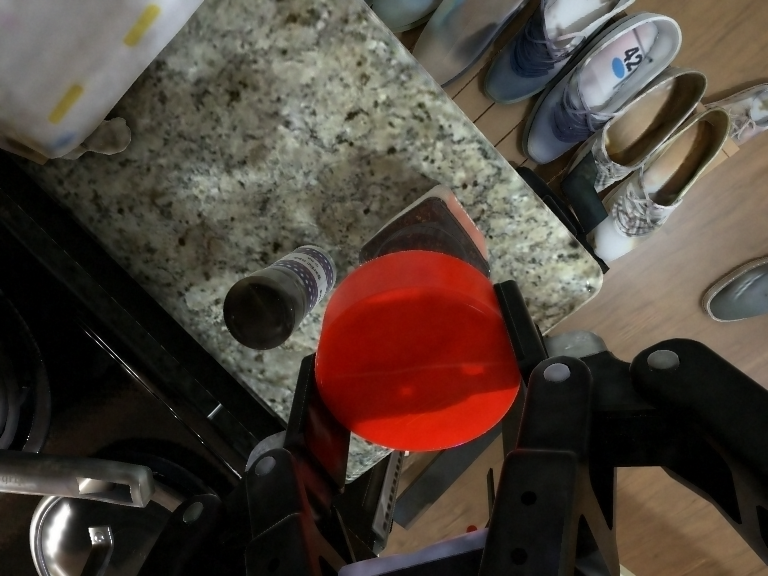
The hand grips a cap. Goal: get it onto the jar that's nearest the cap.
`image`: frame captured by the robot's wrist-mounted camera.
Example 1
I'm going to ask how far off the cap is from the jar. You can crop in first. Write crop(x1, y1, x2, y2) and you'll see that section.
crop(200, 60, 530, 390)
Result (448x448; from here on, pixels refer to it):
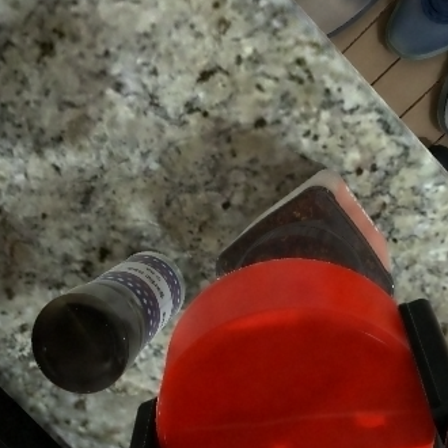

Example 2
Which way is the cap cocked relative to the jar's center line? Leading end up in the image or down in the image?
Up

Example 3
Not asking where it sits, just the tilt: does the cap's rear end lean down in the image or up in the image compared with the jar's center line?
Down

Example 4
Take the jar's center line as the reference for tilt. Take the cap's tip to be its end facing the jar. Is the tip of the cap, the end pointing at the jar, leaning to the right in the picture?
No

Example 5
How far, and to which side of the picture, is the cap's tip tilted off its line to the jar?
7° to the left

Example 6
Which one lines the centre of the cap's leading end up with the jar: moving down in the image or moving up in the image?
Down

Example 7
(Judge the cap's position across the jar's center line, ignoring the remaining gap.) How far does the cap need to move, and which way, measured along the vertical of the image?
11.4 mm toward the bottom

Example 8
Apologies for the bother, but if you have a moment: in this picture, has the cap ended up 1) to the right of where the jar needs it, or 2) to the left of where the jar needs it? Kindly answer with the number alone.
1

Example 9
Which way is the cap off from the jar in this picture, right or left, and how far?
Right, 8.1 mm

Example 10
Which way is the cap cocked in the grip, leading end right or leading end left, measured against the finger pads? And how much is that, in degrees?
0°
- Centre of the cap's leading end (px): (291, 369)
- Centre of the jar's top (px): (294, 304)
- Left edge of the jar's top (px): (225, 301)
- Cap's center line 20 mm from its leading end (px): (293, 427)
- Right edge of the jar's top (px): (366, 307)
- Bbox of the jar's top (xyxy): [226, 235, 366, 371]
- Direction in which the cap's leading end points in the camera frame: [0.03, -0.49, 0.87]
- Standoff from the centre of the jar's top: 94.8 mm
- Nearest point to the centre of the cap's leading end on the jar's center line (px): (255, 414)
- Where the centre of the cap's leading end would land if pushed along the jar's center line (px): (318, 274)
